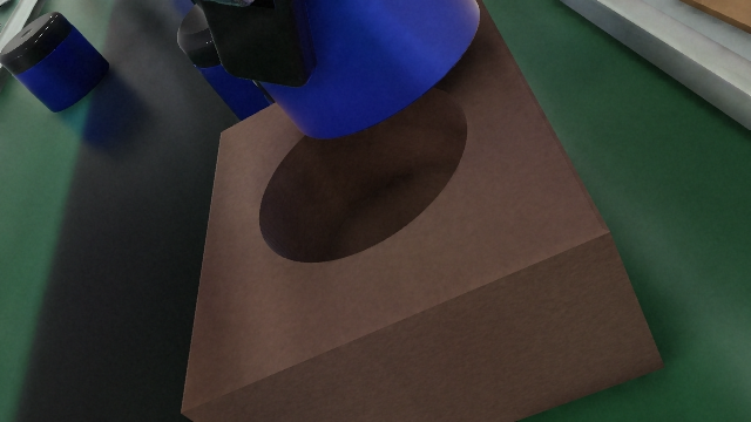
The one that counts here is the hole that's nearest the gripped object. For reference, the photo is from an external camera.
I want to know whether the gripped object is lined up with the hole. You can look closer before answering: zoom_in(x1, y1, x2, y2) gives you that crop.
zoom_in(210, 0, 600, 390)
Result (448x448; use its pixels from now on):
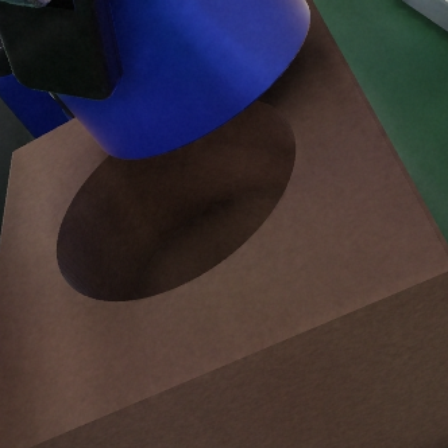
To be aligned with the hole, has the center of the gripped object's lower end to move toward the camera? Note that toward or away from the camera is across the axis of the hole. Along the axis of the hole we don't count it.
yes
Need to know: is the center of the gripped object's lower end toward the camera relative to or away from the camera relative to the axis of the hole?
away
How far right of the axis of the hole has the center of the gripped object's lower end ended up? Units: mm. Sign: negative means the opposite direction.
21
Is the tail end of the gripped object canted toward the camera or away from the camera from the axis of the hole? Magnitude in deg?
away, 4 deg
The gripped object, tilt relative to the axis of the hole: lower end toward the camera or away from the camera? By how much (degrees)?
toward, 4 deg
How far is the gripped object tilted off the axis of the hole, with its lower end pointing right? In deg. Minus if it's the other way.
2
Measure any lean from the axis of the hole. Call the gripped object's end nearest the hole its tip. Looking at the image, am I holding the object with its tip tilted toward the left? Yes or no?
No
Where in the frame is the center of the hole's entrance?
x=169, y=191
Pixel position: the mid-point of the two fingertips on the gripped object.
x=132, y=14
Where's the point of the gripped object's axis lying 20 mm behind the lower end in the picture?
x=153, y=4
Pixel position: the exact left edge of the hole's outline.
x=58, y=264
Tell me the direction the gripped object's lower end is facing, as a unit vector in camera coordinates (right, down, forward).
[0.52, 0.64, 0.56]
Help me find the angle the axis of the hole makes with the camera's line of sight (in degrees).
56 deg
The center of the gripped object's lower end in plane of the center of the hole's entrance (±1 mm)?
no
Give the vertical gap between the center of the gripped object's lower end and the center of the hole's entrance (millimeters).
7 mm
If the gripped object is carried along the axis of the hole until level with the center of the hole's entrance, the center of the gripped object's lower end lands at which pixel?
x=211, y=94
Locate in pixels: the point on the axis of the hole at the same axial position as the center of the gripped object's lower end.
x=153, y=169
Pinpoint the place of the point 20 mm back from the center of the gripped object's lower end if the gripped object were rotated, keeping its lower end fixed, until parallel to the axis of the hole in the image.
x=157, y=4
